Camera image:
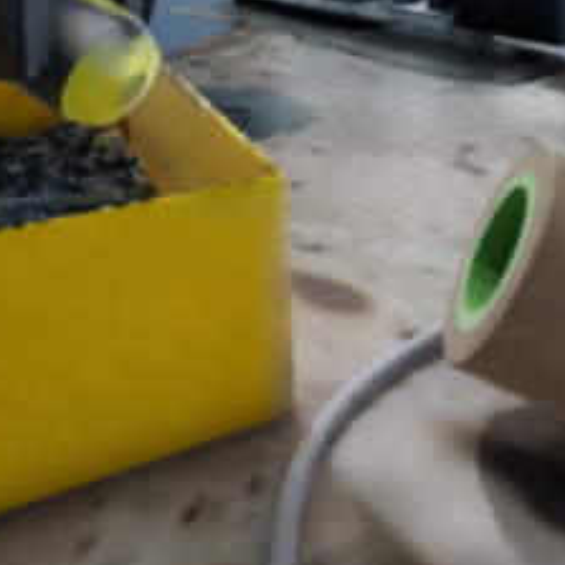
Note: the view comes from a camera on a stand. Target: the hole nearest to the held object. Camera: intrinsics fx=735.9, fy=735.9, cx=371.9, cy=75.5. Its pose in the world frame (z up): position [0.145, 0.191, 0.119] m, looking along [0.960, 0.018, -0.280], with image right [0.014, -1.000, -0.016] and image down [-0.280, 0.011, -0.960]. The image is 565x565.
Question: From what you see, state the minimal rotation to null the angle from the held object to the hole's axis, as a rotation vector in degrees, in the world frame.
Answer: [-4, -5, 10]

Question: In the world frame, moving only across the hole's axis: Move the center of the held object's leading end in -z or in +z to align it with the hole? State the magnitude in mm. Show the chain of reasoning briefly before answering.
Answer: Move down in the image ≈ -1.9 mm, along [-0.40, 0.43, -0.81]
Move away from the camera ≈ -3.3 mm, along [0.91, 0.09, -0.40]
z: -1.9 × -0.81 + -3.3 × -0.4 = 2.9 mm
=> +z, 2.9 mm

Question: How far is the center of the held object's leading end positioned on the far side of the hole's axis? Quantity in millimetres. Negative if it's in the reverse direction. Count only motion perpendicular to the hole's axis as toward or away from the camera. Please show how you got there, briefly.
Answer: Leading end at [132, 89], hole at [494, 248]
Gap along the axis ≈ 75.5 mm
Pushed straight in, it lands at [486, 256]
Its miss has a component of 4.4 px away from the camera
Scale that way ≈ 1.35 px/mm
Offset = 4.4 / 1.35 = 3.3 mm
=> 3.3

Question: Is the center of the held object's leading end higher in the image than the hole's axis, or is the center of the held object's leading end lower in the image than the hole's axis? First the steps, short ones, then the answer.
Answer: Leading end at [132, 89], hole at [494, 248]
Gap along the axis ≈ 75.5 mm
Pushed straight in, it lands at [486, 256]
Its miss has a component of 9.9 px down in the image
Scale that way ≈ 5.28 px/mm
Offset = 9.9 / 5.28 = 1.9 mm
=> Lower

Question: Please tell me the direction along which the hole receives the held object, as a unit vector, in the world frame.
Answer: [-0.09, -0.90, -0.43]

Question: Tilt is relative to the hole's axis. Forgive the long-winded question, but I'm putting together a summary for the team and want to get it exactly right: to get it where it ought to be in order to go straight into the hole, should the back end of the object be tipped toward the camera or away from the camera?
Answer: Toward

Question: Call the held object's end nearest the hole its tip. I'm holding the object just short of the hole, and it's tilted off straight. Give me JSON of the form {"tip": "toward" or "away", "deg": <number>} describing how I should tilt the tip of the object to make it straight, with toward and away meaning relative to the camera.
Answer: {"tip": "away", "deg": 9}

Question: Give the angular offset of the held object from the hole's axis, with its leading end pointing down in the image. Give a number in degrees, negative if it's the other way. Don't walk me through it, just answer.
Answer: 9
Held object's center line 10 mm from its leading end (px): [92, 61]
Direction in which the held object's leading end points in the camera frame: [0.83, 0.53, -0.16]
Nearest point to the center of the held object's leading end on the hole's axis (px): [133, 78]
